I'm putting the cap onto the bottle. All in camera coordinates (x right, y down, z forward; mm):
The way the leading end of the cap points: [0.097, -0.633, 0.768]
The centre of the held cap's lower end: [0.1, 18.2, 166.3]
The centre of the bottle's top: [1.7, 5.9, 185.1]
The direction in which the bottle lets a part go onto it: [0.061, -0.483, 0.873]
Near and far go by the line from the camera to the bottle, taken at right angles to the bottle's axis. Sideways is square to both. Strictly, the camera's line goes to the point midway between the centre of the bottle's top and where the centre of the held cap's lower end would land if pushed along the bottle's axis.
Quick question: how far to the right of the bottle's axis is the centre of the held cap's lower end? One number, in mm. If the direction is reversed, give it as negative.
-0.1

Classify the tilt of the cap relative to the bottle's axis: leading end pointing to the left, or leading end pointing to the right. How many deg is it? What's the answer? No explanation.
right, 1.2°

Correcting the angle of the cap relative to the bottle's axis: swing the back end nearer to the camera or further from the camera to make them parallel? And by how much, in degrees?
nearer, 10.7°

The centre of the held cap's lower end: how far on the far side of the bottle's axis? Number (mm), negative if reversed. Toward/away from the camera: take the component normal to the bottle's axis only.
+1.7
